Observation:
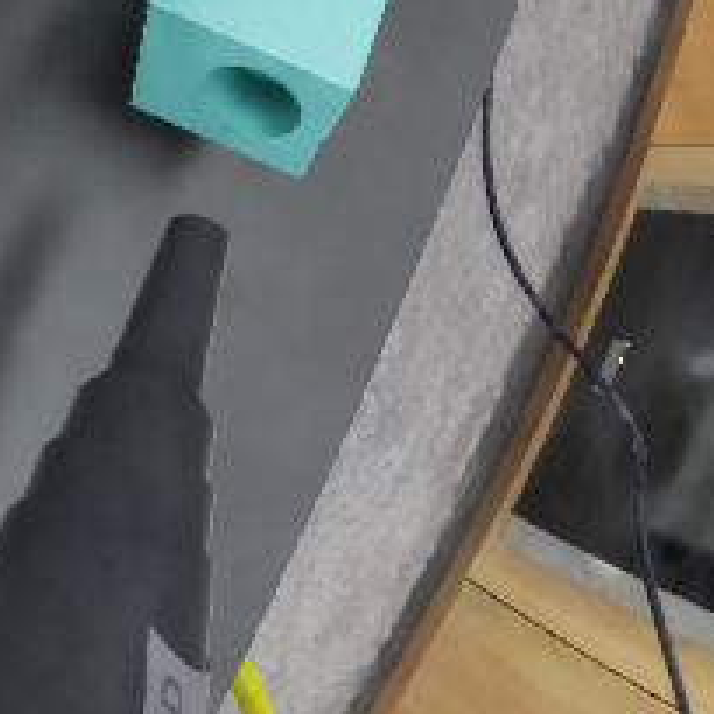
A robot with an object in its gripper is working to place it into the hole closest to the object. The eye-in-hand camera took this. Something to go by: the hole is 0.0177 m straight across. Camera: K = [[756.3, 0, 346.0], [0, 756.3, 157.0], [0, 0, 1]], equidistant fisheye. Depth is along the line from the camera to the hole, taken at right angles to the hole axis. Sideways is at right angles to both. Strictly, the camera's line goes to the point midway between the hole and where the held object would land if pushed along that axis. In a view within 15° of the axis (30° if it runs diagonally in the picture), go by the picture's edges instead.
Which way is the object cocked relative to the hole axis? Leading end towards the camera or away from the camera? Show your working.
If it were straight, the object would be seen about 66° from end-on
It's seen about 60° from end-on
Its tail end leans 66 - 60 = 6° towards the camera, so its leading end points away from the camera
Answer: away
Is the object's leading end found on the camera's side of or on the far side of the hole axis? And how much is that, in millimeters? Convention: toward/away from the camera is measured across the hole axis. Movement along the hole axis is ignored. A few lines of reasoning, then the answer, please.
Leading end at [198, 233], hole at [251, 102]
Gap along the axis ≈ 23.3 mm
Pushed straight in, it lands at [248, 116]
Its miss has a component of 14.1 px away from the camera
Scale that way ≈ 3.4 px/mm
Offset = 14.1 / 3.4 = 4.1 mm
Answer: 4.1 mm to the far side
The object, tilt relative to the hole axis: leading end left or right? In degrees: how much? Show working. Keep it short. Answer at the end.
Leading end at [198, 233]
50 mm back along its center line: [109, 557]
If it were straight, that would be at [76, 547]
The difference has a component of 33.8 px right
At about 7.78 px/mm, that's 33.8 / 7.78 = 4.3 mm
Its tail end leans asin(4.3 / 50) = 5° that way, so its leading end points left
Answer: 5° left
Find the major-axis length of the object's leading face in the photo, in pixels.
66
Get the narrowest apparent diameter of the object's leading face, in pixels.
34
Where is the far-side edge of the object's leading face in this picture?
[192, 248]
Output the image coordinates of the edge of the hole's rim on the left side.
[202, 81]
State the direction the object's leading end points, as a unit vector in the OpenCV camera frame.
[0.14, -0.77, 0.62]
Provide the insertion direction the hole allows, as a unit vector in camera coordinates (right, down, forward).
[0.26, -0.79, 0.55]
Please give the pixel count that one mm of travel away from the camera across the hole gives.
3.5
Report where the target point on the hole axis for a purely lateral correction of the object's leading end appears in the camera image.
[200, 221]
